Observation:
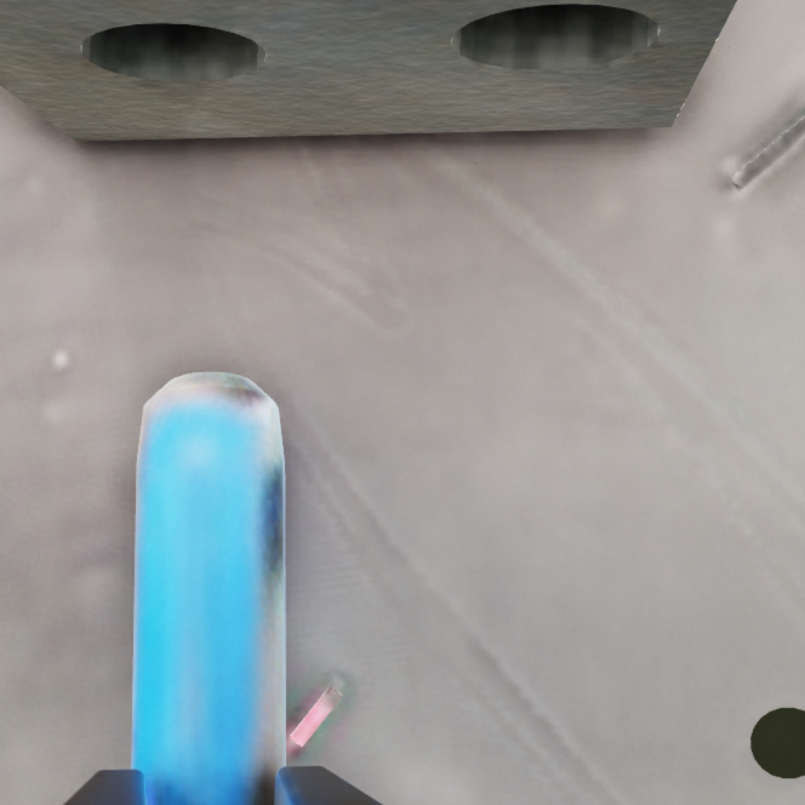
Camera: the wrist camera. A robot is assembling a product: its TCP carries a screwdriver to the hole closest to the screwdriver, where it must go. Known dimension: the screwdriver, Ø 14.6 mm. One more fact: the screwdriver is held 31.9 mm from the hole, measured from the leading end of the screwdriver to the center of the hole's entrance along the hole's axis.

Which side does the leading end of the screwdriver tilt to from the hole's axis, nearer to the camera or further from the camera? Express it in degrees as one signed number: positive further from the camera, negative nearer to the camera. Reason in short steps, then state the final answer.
If it were straight, the screwdriver would be seen about 87° from end-on
It's seen about 70° from end-on
Its rear end leans 87 - 70 = 17° nearer to the camera, so its leading end points further from the camera
Answer: 17

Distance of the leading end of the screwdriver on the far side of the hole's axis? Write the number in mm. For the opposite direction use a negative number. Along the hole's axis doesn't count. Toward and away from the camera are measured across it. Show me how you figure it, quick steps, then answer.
Leading end at [210, 381], hole at [173, 54]
Gap along the axis ≈ 31.9 mm
Pushed straight in, it lands at [223, 61]
Its miss has a component of 4.7 px further from the camera
Scale that way ≈ 3.1 px/mm
Offset = 4.7 / 3.1 = 1.5 mm
Answer: 1.5

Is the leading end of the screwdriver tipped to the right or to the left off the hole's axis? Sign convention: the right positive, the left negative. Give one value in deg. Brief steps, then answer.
Leading end at [210, 381]
30 mm back along its center line: [209, 680]
If it were straight, that would be at [199, 677]
The difference has a component of 8.0 px to the right
At about 10.18 px/mm, that's 8.0 / 10.18 = 0.8 mm
Its rear end leans asin(0.8 / 30) = 2° that way, so its leading end points to the left
Answer: -2

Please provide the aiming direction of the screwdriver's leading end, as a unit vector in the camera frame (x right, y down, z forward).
[0.01, -0.97, 0.26]

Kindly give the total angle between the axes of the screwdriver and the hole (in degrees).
17
